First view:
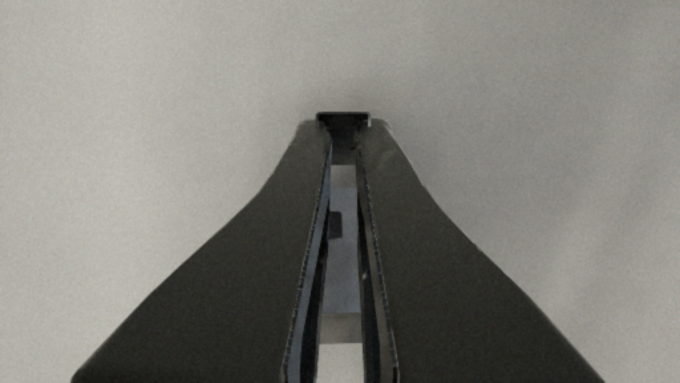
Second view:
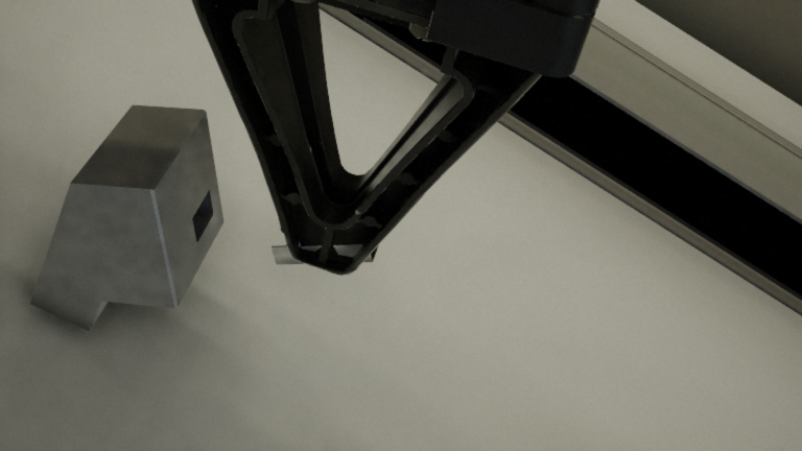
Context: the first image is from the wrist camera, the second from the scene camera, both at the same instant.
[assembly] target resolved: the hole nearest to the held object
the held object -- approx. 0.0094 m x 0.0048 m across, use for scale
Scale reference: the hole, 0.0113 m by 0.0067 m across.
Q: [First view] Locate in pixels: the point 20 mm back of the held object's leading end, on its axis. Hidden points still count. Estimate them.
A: (343, 126)

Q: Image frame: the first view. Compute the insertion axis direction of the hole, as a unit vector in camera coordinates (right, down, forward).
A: [0.04, 0.51, 0.86]

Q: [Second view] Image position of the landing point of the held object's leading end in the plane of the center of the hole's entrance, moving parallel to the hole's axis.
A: (193, 236)

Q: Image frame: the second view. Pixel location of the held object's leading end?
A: (280, 243)

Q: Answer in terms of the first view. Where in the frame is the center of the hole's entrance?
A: (316, 225)

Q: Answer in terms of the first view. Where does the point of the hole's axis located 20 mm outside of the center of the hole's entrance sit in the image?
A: (309, 176)

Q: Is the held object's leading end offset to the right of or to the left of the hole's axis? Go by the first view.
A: right

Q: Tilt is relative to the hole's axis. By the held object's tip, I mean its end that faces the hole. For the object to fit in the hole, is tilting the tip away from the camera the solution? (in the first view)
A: No

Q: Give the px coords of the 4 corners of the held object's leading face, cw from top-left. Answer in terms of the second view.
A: (284, 222), (289, 240), (276, 265), (271, 247)

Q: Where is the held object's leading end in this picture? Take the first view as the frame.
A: (345, 174)

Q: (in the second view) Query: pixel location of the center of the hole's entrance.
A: (203, 216)

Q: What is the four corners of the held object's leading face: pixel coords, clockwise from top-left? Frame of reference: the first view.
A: (321, 163), (369, 163), (369, 185), (320, 185)

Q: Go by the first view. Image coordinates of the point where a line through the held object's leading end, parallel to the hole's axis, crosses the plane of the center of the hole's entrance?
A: (347, 222)

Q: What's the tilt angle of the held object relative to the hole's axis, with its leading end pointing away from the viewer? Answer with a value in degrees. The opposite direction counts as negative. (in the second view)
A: 6
